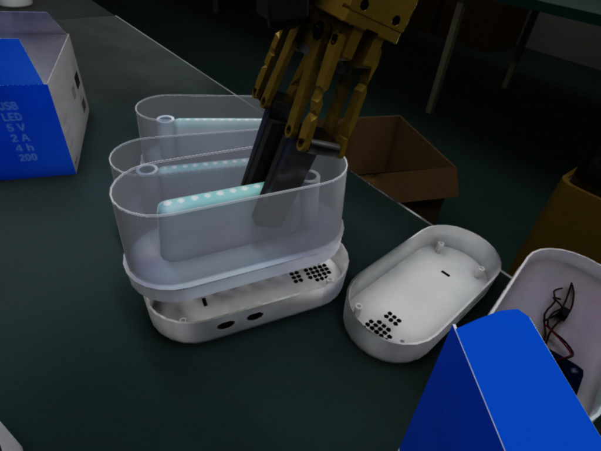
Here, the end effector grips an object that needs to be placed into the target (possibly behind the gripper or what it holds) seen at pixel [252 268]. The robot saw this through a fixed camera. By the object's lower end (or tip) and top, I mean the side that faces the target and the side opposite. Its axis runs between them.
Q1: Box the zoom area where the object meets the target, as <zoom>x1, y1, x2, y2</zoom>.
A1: <zoom>30, 81, 400, 451</zoom>
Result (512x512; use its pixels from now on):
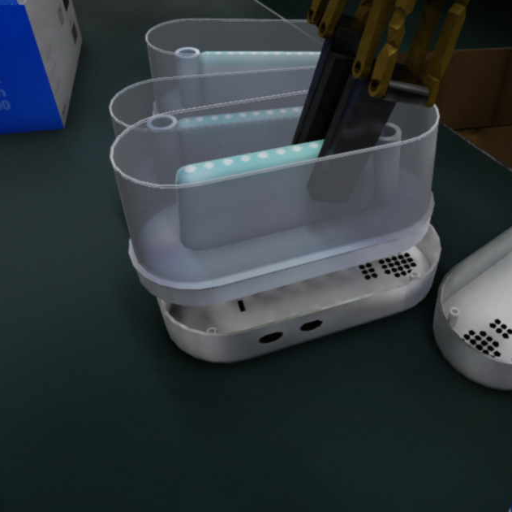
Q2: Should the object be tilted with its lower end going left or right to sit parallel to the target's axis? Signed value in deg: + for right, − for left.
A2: -1.3
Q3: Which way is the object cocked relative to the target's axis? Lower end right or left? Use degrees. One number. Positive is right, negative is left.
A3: 1.3
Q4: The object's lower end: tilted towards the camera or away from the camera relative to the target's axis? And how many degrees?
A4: 0.6 deg towards
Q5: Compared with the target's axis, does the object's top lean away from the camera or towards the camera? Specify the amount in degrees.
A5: 0.6 deg away
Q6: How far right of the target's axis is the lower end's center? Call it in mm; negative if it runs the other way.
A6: -9
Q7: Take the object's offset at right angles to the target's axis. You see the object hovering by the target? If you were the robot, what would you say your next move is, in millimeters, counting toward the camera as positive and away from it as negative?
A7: -2 mm
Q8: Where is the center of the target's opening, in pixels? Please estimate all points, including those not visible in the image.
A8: [308, 258]
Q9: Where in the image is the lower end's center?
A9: [292, 233]
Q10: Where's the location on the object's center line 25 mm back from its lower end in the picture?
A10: [291, 201]
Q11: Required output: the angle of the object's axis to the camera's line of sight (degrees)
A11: 47.5
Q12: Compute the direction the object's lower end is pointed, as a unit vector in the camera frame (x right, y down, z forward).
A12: [-0.06, 0.78, 0.63]
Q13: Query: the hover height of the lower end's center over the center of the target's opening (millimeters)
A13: 24
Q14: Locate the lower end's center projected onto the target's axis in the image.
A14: [308, 231]
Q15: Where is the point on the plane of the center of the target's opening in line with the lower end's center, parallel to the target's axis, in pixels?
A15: [293, 261]
